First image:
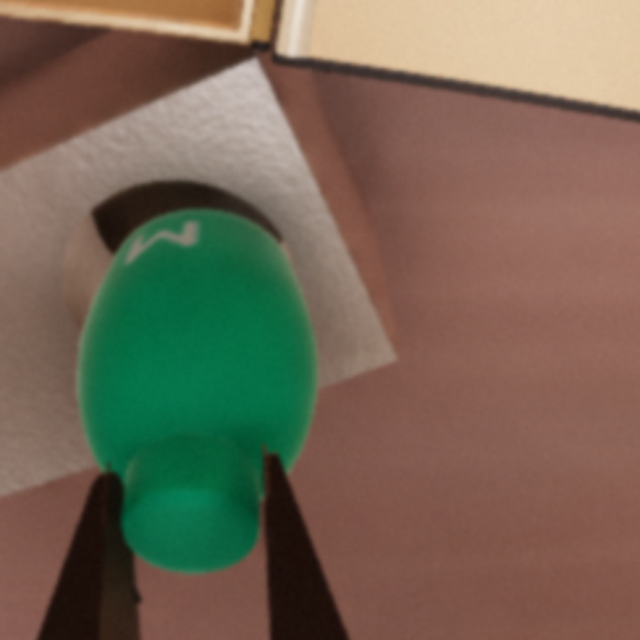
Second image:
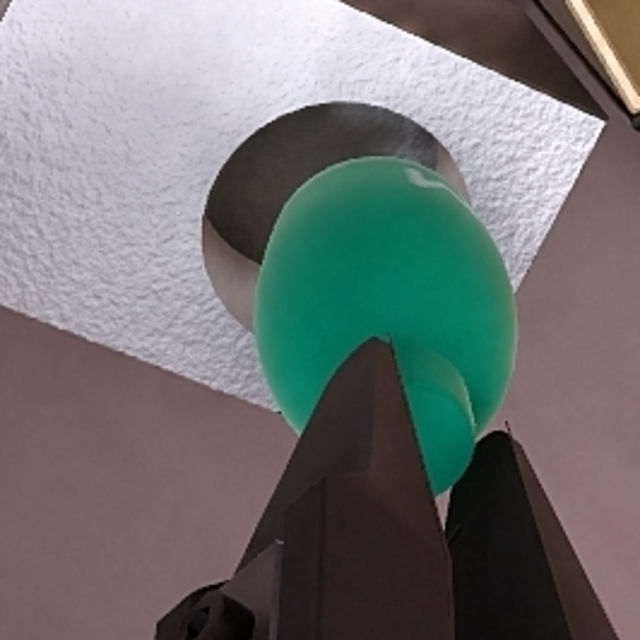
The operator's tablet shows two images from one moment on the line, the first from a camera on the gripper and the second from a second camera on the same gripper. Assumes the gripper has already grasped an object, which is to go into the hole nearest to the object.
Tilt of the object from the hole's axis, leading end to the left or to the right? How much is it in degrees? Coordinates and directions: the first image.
left, 2°
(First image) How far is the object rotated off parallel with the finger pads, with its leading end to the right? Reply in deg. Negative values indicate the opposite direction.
3
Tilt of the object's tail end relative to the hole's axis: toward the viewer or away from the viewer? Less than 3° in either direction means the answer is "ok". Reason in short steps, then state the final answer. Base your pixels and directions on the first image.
If it were straight, the object would be seen about 31° from end-on
It's seen about 36° from end-on
Its tail end leans 36 - 31 = 5° away from the viewer, so its leading end points toward the viewer
So: away
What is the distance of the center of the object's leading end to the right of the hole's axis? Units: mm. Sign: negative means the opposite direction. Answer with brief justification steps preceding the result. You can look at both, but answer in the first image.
Leading end at (202, 282), hole at (177, 287)
Gap along the axis ≈ 2.3 mm
Pushed straight in, it lands at (203, 273)
Its miss has a component of 23.0 px to the right
Scale that way ≈ 7.78 px/mm
Offset = 23.0 / 7.78 = 3.0 mm
So: 3.0
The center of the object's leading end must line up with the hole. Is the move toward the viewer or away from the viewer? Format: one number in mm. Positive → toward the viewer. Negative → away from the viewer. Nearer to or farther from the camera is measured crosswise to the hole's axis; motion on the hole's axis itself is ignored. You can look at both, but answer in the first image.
-2.6
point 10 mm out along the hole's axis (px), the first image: (171, 329)
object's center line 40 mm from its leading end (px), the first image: (190, 528)
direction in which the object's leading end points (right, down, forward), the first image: [-0.01, -0.53, 0.85]
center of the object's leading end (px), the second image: (374, 248)
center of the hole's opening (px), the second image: (338, 232)
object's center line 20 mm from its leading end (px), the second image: (388, 335)
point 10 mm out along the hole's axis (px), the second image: (348, 266)
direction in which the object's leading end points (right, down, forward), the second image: [-0.09, -0.32, 0.94]
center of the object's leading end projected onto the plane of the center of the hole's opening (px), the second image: (371, 240)
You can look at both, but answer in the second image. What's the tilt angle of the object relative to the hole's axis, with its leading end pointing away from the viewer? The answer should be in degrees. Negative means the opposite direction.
-3
